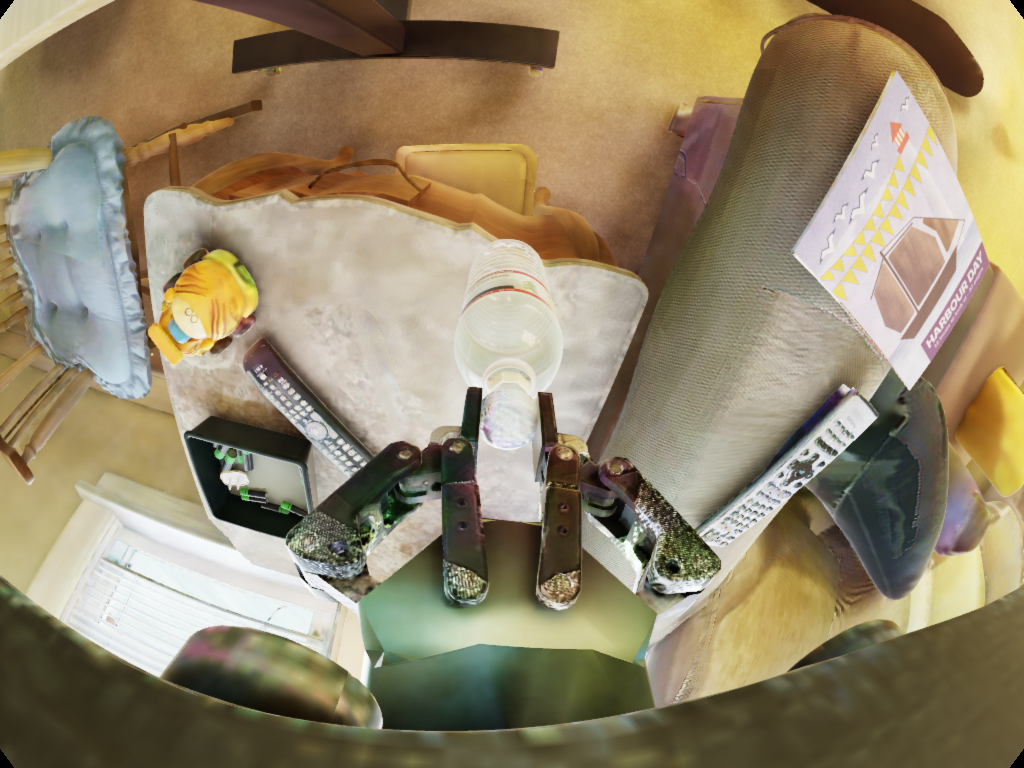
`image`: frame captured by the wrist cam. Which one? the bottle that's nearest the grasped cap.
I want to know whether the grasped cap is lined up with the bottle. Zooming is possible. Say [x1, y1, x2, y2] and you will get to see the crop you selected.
[430, 340, 570, 480]
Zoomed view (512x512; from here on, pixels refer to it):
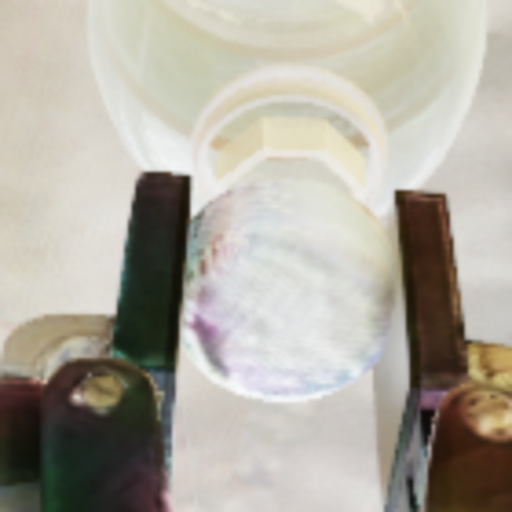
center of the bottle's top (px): (290, 211)
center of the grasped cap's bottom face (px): (284, 267)
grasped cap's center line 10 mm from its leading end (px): (285, 319)
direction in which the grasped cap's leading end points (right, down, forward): [-0.01, -0.55, 0.84]
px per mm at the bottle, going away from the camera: 6.0
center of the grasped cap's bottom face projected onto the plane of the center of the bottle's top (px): (283, 175)
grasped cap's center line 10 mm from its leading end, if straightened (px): (285, 320)

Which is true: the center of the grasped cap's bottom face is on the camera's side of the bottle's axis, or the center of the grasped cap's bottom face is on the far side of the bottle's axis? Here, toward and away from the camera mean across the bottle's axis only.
camera's side

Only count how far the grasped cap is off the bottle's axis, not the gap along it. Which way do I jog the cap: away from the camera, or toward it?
away
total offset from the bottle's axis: 5.9 mm
